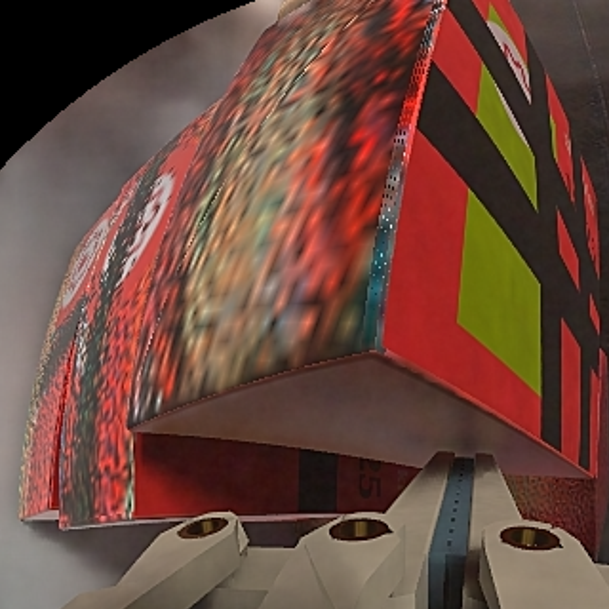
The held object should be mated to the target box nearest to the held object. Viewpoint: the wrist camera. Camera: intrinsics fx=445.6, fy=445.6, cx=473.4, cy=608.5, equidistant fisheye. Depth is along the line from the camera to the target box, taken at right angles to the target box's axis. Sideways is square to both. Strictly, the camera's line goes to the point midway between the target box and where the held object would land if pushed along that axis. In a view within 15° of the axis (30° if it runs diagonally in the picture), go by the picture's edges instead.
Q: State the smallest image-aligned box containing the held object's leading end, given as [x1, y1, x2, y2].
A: [123, 30, 464, 473]
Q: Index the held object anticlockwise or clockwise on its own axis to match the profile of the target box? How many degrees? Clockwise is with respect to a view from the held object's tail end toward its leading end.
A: clockwise, 1 degree
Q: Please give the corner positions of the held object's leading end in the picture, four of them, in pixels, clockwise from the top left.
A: [263, 30], [464, 216], [445, 473], [123, 432]
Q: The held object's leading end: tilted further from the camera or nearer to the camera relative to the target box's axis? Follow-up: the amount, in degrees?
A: further, 3 degrees
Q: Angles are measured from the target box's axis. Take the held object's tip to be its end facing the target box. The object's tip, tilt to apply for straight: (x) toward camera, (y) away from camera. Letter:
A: x
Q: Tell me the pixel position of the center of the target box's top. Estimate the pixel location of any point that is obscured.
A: [334, 323]
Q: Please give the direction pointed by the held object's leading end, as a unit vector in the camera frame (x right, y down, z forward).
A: [-0.91, -0.14, 0.39]
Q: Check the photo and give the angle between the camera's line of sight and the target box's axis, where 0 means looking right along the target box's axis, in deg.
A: 54 degrees
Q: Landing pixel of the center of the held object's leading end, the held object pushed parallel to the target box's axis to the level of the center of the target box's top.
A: [326, 272]
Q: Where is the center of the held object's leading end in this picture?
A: [360, 261]
